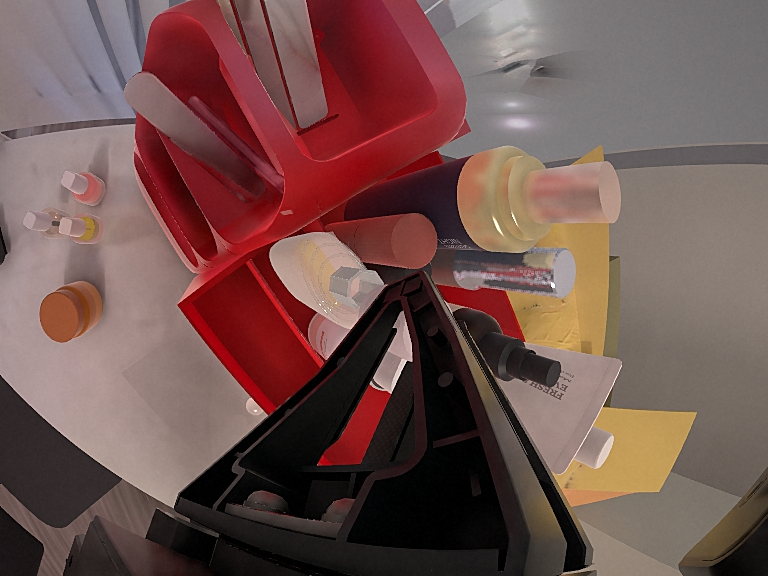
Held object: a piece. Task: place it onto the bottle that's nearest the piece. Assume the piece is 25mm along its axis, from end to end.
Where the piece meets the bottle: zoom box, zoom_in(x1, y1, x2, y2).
zoom_in(320, 250, 430, 360)
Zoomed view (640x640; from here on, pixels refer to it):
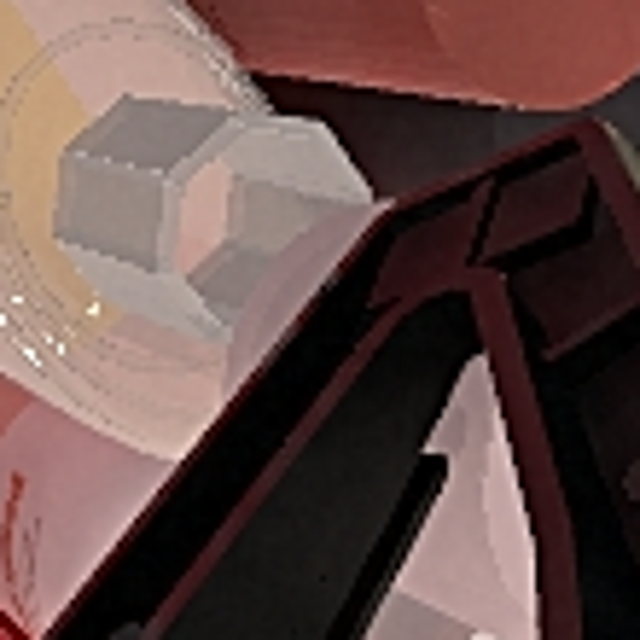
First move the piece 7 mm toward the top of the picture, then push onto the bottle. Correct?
No. Swing the piece's back end 4.1° toward the viewer, pivoting on its leading end. Then make that move, and slide it straight on.
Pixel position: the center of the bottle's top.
(266, 232)
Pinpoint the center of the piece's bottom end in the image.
(380, 379)
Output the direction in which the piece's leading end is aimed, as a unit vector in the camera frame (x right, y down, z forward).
[-0.55, -0.11, 0.83]
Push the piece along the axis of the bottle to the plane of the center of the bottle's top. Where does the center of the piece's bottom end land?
(241, 326)
